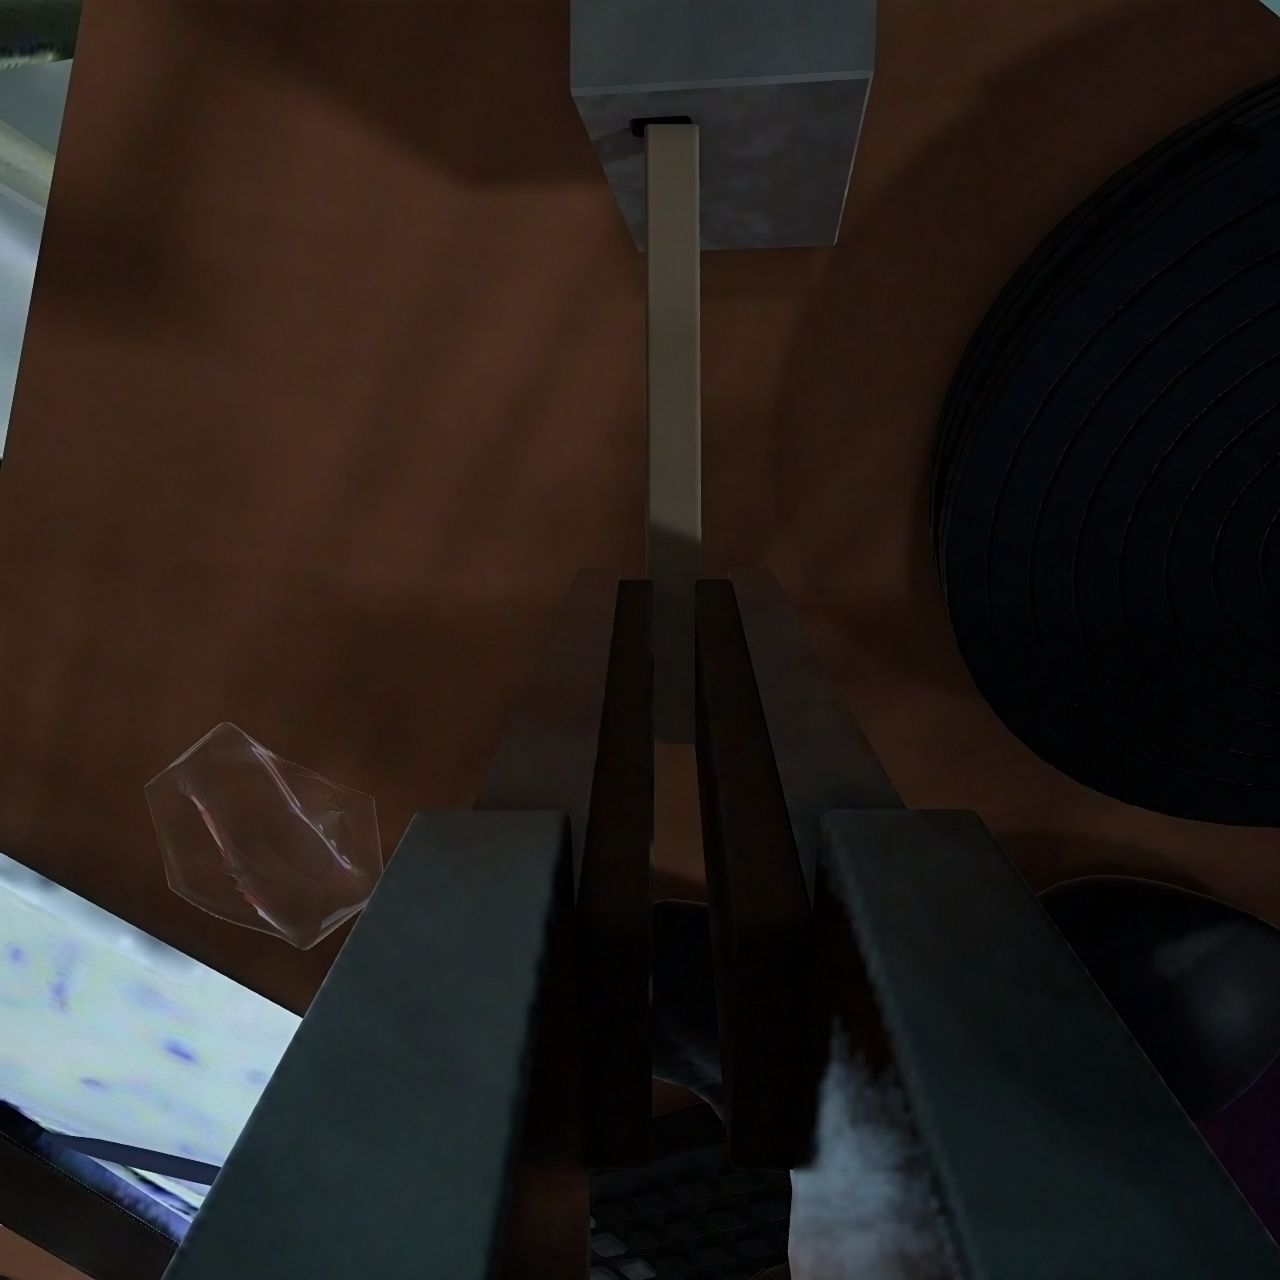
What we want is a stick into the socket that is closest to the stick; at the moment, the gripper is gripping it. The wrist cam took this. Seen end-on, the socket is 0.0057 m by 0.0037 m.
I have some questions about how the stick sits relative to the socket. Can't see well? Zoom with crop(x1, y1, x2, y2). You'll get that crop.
crop(460, 0, 940, 480)
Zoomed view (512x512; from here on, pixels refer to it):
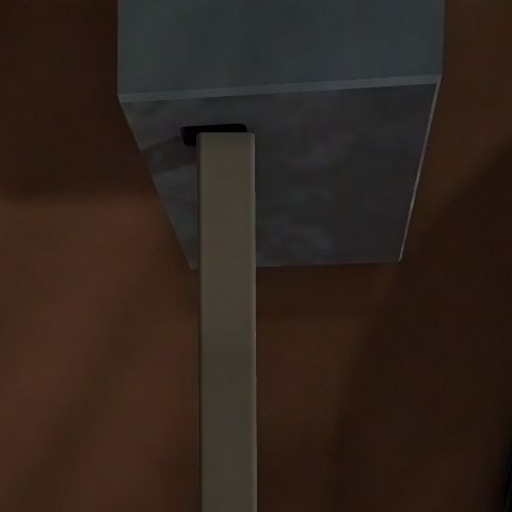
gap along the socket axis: 0.5 mm
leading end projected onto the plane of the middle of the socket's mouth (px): [225, 136]
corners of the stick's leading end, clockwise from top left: [196, 132], [255, 132], [252, 152], [196, 152]
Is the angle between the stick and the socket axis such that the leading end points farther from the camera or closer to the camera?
farther
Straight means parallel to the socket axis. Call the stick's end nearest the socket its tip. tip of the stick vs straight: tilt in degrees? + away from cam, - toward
+7°
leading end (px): [225, 142]
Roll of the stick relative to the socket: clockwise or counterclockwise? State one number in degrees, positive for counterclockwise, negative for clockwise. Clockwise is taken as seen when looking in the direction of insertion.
-8
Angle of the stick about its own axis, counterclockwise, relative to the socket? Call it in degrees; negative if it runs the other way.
-8
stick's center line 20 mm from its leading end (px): [226, 370]
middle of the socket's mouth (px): [214, 135]
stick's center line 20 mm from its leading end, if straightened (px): [222, 378]
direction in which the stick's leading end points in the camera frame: [0.00, -1.00, 0.03]
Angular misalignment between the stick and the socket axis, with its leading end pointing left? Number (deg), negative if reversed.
1
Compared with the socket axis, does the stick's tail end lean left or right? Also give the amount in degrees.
1° right
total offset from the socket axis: 1.0 mm
